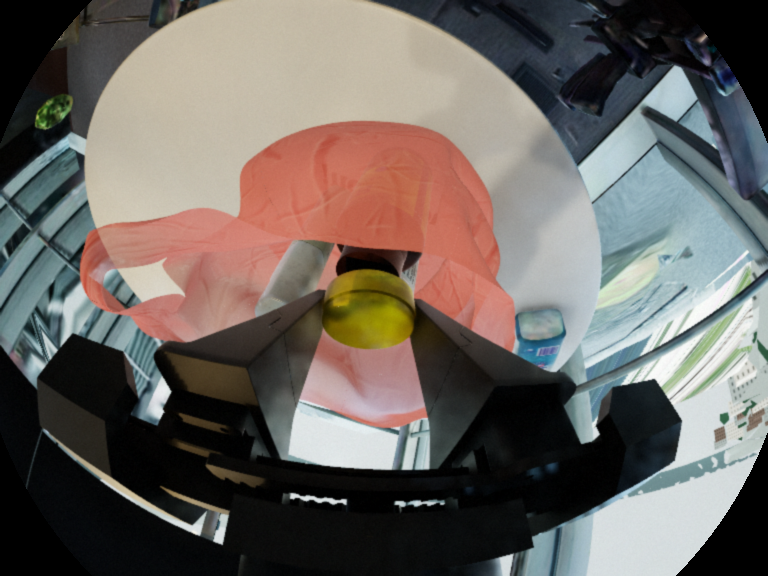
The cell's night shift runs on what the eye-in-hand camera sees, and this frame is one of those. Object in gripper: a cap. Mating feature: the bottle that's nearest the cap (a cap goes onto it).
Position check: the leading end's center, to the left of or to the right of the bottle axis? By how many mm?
4 mm right
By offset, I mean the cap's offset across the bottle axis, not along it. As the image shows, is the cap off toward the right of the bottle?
Yes
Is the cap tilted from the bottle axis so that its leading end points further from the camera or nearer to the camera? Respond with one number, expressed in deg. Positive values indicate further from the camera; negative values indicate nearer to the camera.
2
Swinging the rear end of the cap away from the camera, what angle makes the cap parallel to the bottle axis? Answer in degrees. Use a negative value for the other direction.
2
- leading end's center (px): (369, 300)
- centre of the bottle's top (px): (367, 276)
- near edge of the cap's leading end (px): (378, 270)
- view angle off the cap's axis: 52°
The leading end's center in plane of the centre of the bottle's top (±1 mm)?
no
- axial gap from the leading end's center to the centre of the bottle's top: 13 mm
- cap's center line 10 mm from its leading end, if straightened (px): (364, 318)
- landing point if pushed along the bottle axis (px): (375, 278)
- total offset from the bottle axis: 4 mm
